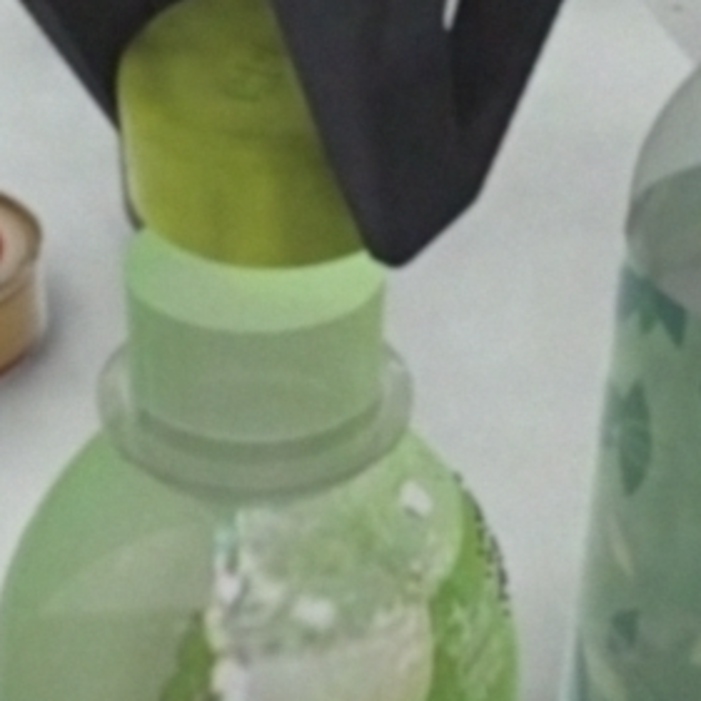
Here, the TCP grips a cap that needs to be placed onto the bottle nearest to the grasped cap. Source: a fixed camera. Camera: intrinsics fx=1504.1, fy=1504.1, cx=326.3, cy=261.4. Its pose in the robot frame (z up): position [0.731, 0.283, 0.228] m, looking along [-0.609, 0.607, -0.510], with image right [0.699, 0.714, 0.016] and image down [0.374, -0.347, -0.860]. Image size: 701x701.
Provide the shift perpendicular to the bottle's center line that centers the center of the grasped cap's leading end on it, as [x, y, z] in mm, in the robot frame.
[4.2, -7.2, 0.0]
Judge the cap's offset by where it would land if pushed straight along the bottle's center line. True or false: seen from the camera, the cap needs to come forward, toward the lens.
True
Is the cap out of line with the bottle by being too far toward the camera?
No
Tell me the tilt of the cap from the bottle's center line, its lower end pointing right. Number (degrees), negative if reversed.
2
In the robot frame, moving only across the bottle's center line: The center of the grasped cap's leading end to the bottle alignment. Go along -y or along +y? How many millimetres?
-y, 7 mm
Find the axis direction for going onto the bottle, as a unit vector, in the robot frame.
[0.00, 0.00, -1.00]
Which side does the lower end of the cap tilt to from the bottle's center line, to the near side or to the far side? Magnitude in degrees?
Far side, 10 degrees
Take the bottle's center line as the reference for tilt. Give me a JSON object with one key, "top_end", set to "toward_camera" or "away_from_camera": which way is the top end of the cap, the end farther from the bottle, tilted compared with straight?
{"top_end": "toward_camera"}
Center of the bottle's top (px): (255, 258)
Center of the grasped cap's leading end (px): (280, 170)
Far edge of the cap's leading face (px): (278, 84)
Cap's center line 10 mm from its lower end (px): (276, 87)
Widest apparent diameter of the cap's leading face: 302 px
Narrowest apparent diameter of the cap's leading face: 185 px
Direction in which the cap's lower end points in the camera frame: [0.02, 0.75, 0.66]
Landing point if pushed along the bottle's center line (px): (280, 219)
